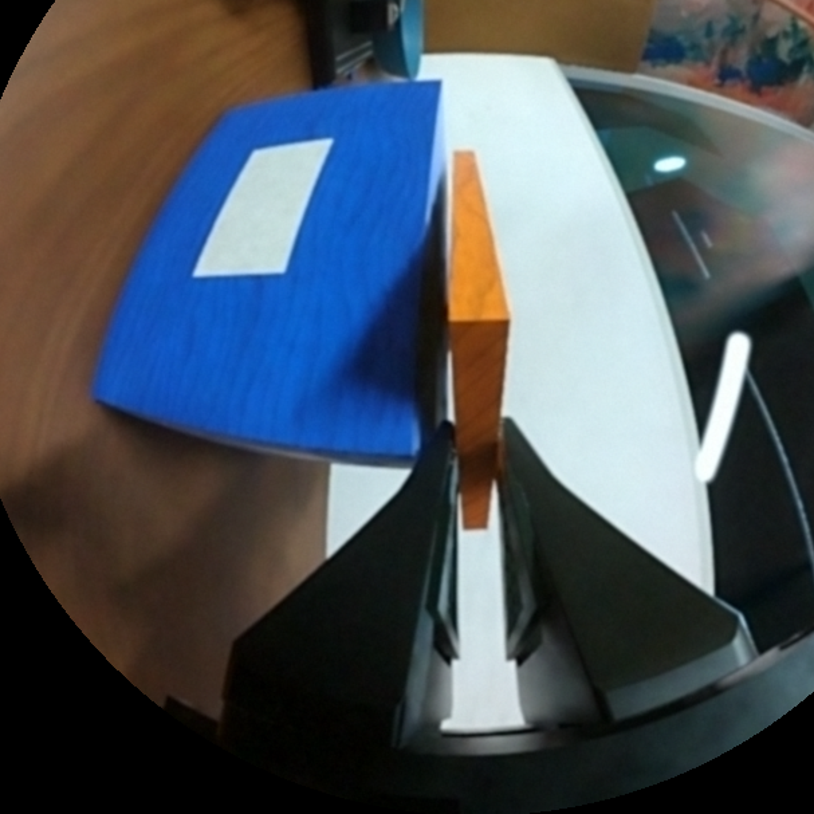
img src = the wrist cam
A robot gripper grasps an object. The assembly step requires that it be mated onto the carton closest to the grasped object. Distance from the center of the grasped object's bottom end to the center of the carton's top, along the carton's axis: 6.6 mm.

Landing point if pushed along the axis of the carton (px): [438, 324]
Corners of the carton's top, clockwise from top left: [442, 77], [451, 247], [448, 471], [412, 457]
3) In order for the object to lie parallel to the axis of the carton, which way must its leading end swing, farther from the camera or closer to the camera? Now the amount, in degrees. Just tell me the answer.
1° farther
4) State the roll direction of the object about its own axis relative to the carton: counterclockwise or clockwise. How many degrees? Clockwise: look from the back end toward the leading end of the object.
25° clockwise
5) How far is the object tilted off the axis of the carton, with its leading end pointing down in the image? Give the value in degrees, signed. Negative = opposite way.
+1
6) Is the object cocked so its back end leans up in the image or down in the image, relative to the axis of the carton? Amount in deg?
1° up
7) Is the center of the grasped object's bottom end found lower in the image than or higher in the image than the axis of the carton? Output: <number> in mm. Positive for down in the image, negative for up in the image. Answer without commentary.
+12.7
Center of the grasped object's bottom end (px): [455, 324]
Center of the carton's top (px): [442, 293]
